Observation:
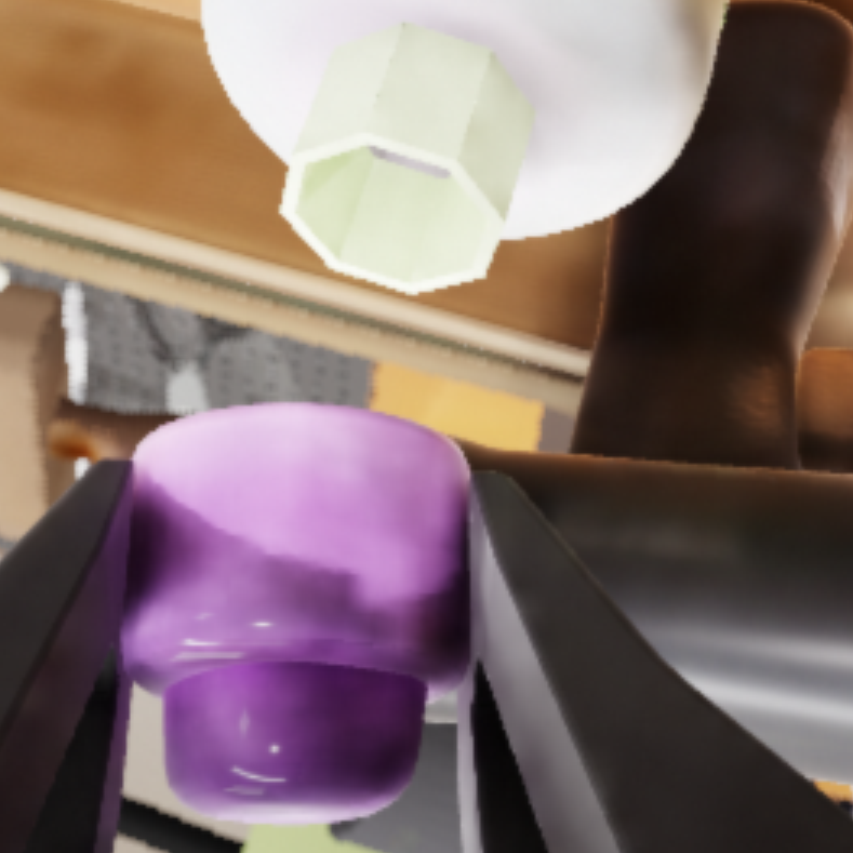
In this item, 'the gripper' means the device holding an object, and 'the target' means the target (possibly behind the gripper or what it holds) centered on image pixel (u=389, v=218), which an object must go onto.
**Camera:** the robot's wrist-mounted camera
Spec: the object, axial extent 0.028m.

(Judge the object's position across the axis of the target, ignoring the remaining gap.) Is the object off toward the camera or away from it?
toward
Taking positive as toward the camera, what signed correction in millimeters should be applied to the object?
-4.4 mm
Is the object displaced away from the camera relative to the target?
No
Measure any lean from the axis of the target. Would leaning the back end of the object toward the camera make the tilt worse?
No
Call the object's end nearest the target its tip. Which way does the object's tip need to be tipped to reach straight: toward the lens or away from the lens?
Away from the lens, by 9°.
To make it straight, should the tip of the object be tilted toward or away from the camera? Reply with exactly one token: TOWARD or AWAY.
AWAY
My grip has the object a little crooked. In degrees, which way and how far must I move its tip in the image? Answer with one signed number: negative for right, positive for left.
-17°
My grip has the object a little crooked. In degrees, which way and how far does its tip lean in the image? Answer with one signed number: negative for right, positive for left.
17°
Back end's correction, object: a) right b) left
b
